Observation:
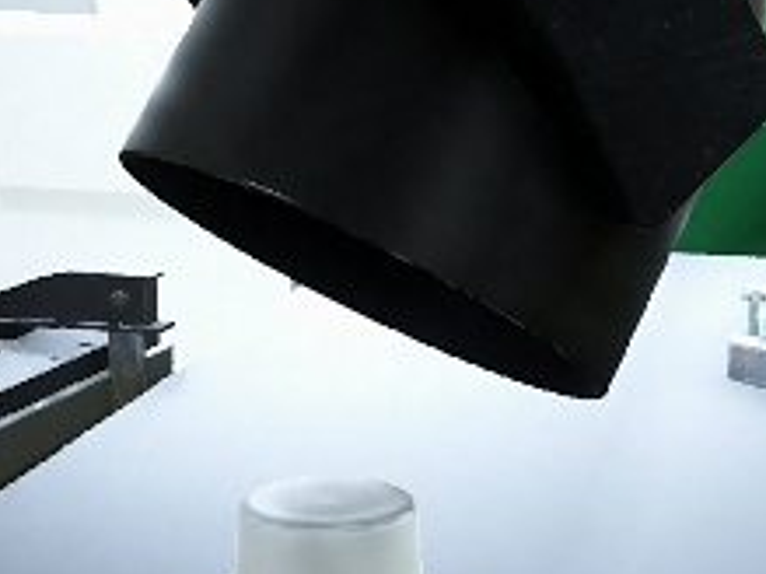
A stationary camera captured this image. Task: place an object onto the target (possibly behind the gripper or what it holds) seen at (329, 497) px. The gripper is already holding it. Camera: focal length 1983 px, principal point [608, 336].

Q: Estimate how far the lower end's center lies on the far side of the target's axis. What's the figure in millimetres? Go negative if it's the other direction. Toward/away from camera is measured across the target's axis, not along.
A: 0

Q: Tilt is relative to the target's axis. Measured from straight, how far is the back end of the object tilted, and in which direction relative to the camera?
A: 19°, away from the camera

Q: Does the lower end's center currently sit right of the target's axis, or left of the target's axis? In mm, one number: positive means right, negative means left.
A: 3

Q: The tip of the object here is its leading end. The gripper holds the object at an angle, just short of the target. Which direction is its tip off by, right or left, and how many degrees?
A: Left, 26 degrees
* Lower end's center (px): [363, 282]
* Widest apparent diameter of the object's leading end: 544 px
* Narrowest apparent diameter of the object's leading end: 71 px
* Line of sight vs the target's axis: 73°
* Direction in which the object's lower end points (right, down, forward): [-0.42, 0.89, -0.16]
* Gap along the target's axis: 22 mm
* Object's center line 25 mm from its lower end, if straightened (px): [365, 22]
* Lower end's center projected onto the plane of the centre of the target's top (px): [361, 496]
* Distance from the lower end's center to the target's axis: 3 mm
